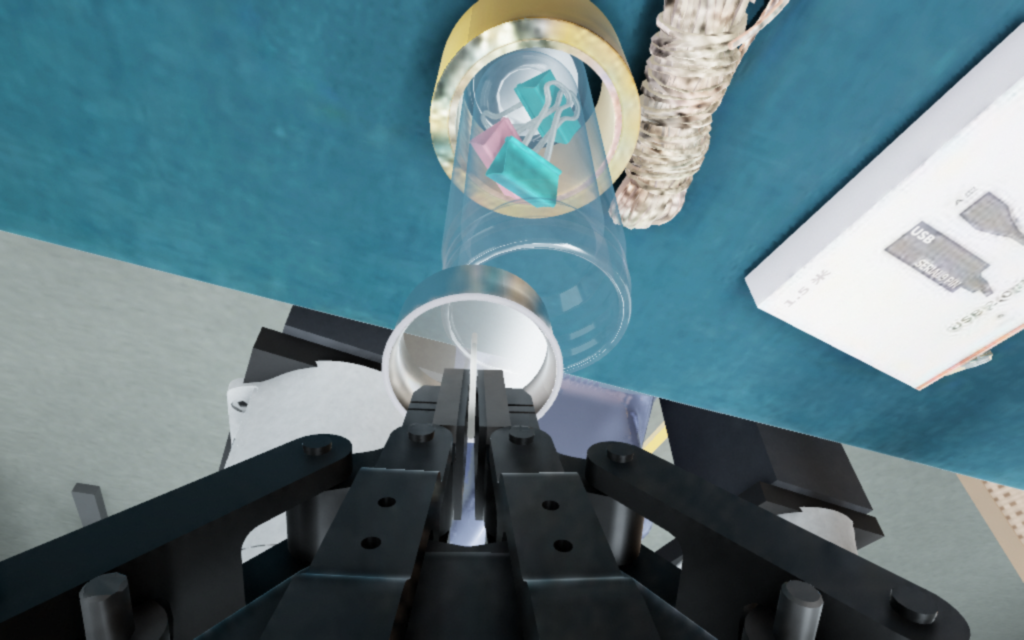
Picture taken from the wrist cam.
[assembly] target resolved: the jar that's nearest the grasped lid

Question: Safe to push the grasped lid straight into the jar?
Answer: Not yet. Tilt the grasped lid's rear end 13.3° farther from the camera, pivoting on its leading end. Shift the grasped lid 19 mm right. Then push it straight in.
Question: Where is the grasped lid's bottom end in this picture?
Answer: [474, 333]
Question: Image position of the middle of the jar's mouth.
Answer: [536, 317]
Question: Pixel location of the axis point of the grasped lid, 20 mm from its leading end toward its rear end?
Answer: [473, 370]
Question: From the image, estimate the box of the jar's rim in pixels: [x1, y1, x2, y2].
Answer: [451, 249, 620, 373]
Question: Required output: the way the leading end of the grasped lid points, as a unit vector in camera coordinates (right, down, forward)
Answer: [-0.04, -0.50, 0.86]
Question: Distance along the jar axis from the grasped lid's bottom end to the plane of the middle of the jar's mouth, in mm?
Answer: 8 mm
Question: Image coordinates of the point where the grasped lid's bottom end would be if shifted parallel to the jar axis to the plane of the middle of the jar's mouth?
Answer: [475, 315]
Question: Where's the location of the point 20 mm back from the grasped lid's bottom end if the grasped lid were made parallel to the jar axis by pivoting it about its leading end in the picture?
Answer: [471, 382]
